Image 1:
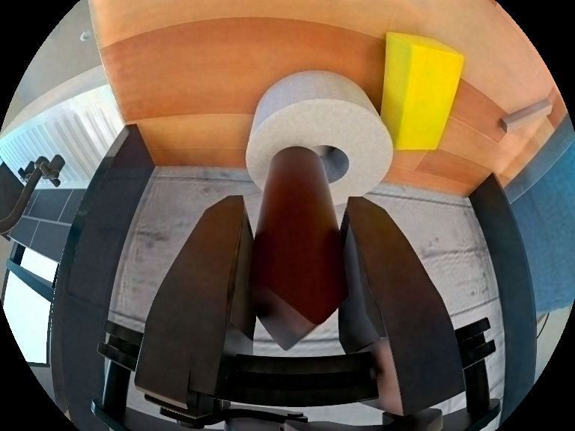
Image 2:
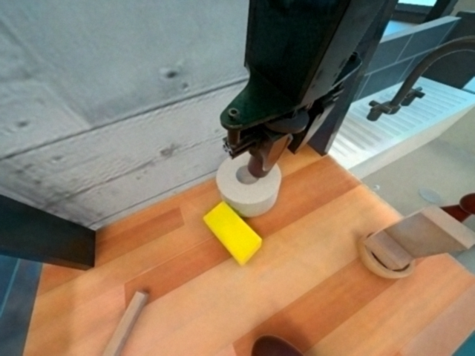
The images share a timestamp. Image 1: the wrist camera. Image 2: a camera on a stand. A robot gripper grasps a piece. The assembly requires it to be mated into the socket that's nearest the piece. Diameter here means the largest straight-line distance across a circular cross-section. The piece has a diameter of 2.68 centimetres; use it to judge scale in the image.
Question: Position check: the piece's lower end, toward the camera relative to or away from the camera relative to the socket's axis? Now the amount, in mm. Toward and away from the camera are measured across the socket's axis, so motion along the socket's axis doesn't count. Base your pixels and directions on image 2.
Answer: 5.0 mm away
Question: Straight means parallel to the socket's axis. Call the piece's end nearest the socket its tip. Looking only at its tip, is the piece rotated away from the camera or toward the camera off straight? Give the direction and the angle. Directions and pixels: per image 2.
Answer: Away from the camera, 13°
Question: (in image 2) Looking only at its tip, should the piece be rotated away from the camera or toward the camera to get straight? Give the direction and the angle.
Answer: Toward the camera, 13°
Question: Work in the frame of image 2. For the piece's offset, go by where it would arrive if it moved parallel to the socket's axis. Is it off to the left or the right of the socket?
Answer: right
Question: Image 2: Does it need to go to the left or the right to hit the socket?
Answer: left
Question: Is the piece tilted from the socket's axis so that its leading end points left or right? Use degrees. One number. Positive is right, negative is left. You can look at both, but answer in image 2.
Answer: -11
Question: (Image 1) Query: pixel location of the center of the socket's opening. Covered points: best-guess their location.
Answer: (321, 166)
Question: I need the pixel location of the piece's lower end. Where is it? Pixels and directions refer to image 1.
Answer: (296, 171)
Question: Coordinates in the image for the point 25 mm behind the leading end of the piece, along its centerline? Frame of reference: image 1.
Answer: (297, 203)
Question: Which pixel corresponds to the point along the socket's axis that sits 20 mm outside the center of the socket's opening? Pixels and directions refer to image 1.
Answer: (325, 198)
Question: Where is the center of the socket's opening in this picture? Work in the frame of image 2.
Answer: (248, 174)
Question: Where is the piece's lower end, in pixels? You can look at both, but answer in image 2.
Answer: (258, 167)
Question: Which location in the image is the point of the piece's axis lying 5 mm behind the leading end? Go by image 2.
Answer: (259, 165)
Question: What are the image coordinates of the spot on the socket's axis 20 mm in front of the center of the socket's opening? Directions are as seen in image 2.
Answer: (247, 163)
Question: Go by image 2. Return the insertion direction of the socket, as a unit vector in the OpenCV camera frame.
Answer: [0.08, 0.58, 0.81]
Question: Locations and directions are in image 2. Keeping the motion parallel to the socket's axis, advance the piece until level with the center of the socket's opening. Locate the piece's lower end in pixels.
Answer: (258, 170)
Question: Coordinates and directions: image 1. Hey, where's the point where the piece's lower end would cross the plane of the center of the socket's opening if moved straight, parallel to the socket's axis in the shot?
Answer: (296, 161)
